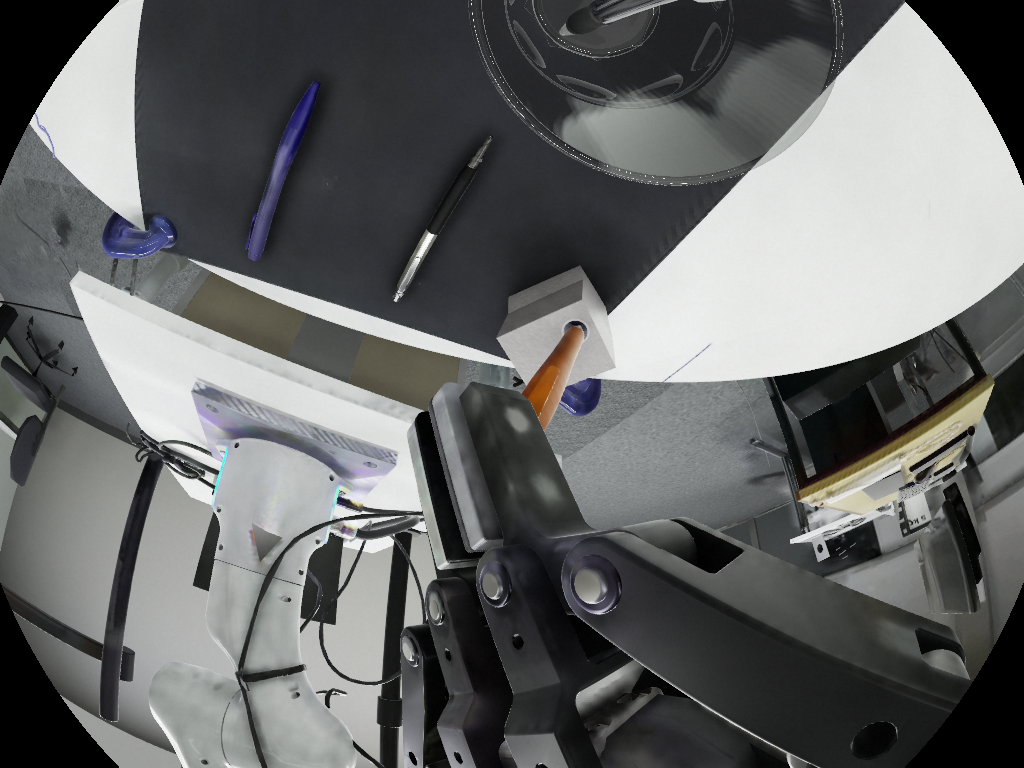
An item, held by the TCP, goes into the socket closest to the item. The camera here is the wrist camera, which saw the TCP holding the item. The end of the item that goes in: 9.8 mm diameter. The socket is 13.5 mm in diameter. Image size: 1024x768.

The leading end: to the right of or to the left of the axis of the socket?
right
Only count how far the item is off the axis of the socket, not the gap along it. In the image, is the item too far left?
No
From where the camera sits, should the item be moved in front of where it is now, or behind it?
behind
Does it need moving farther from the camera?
Yes.
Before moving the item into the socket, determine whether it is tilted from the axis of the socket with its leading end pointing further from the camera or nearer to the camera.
further
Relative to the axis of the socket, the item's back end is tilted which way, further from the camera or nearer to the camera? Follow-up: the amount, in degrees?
10° nearer
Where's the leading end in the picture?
(579, 327)
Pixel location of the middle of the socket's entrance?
(575, 331)
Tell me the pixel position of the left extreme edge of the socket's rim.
(563, 330)
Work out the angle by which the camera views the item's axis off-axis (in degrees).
16
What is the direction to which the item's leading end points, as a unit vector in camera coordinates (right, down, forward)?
[0.30, -0.38, 0.88]
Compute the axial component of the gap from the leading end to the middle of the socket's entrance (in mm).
2
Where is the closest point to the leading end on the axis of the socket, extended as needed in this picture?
(575, 333)
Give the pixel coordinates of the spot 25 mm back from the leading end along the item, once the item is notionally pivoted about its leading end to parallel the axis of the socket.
(578, 348)
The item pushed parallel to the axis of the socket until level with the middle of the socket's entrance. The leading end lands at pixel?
(579, 326)
